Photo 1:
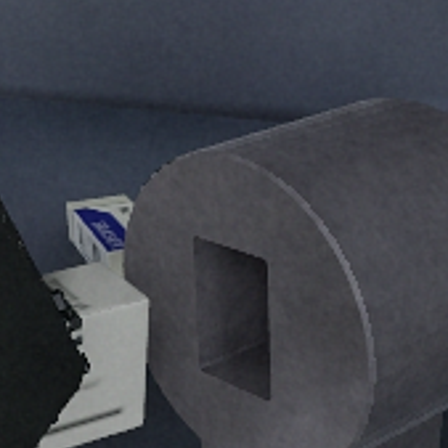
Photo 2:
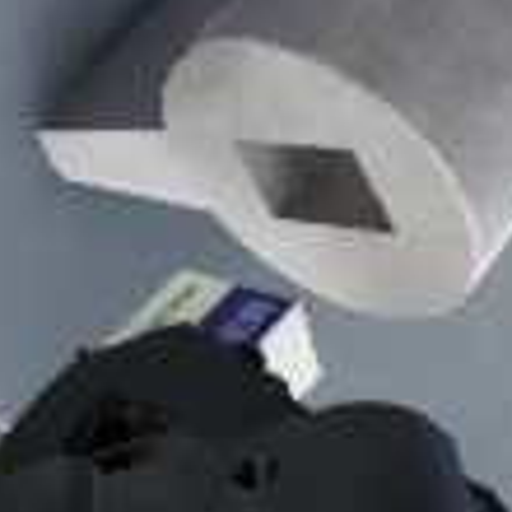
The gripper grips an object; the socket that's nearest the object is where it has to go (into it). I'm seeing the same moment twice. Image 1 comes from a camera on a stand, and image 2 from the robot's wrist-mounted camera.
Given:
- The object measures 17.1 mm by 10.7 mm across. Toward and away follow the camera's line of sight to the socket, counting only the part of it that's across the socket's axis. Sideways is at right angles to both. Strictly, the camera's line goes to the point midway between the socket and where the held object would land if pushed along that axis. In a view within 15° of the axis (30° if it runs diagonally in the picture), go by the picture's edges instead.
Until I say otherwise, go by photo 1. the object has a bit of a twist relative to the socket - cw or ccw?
cw
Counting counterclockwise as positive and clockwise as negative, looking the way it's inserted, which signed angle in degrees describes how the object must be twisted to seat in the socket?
8°
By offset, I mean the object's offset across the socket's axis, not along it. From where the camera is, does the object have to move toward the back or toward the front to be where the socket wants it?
back
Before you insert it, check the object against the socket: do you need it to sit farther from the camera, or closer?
Farther
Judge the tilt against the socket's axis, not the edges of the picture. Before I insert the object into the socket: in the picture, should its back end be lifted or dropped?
Dropped
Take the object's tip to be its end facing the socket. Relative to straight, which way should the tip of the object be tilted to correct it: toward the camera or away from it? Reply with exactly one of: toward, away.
away
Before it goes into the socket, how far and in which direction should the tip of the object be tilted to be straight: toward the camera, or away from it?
6° away from the camera
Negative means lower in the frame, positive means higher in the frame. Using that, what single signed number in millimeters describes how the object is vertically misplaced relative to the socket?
+2.2 mm
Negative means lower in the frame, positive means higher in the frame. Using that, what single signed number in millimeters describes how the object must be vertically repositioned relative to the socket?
-2.2 mm
